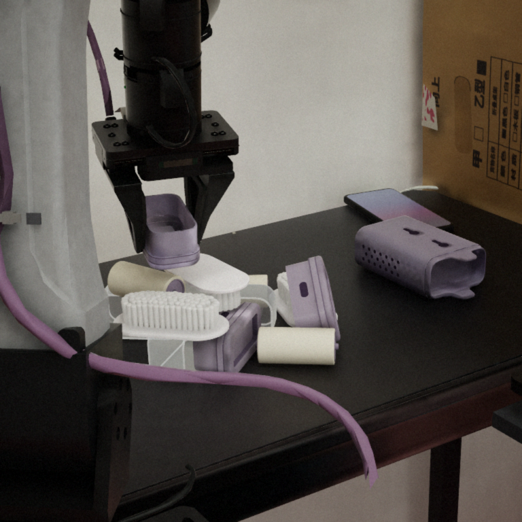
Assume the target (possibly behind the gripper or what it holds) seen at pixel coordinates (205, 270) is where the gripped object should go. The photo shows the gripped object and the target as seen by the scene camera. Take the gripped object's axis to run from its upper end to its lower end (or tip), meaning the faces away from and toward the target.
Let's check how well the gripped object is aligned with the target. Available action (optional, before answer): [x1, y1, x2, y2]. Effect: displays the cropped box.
[0, 130, 300, 430]
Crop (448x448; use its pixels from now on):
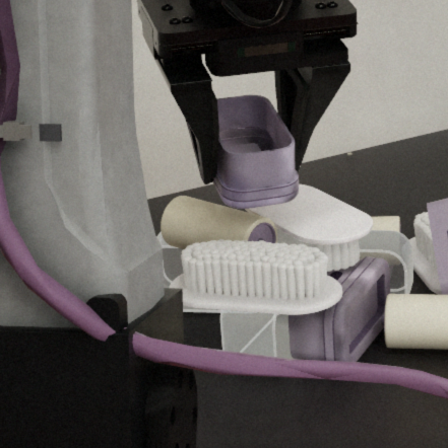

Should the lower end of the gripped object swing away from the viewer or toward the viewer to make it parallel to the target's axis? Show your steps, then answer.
If it were straight, the gripped object would be seen about 69° from end-on
It's seen about 62° from end-on
Its upper end leans 69 - 62 = 7° toward the viewer, so its lower end points away from the viewer
Final answer: toward

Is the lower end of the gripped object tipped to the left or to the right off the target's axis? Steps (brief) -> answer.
Lower end at [248, 176]
30 mm back along its center line: [247, 126]
If it were straight, that would be at [244, 124]
The difference has a component of 2.2 px to the right
At about 1.87 px/mm, that's 2.2 / 1.87 = 1.2 mm
Its upper end leans asin(1.2 / 30) = 2° that way, so its lower end points to the left
Final answer: left

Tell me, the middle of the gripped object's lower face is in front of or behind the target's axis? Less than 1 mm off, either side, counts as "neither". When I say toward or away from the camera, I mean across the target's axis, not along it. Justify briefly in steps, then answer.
Lower end at [248, 176], target at [306, 209]
Gap along the axis ≈ 27.0 mm
Pushed straight on, it lands at [251, 221]
Its miss has a component of 8.7 px toward the viewer
Scale that way ≈ 0.69 px/mm
Offset = 8.7 / 0.69 = 12.6 mm
Final answer: in front

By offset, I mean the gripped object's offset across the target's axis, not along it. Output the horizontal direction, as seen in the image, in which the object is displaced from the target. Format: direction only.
left

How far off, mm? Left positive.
30.7 mm

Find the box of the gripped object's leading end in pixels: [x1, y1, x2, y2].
[196, 142, 303, 213]

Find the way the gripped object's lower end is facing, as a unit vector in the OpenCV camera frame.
[-0.02, 0.88, 0.48]

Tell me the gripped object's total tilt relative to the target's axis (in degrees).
7°
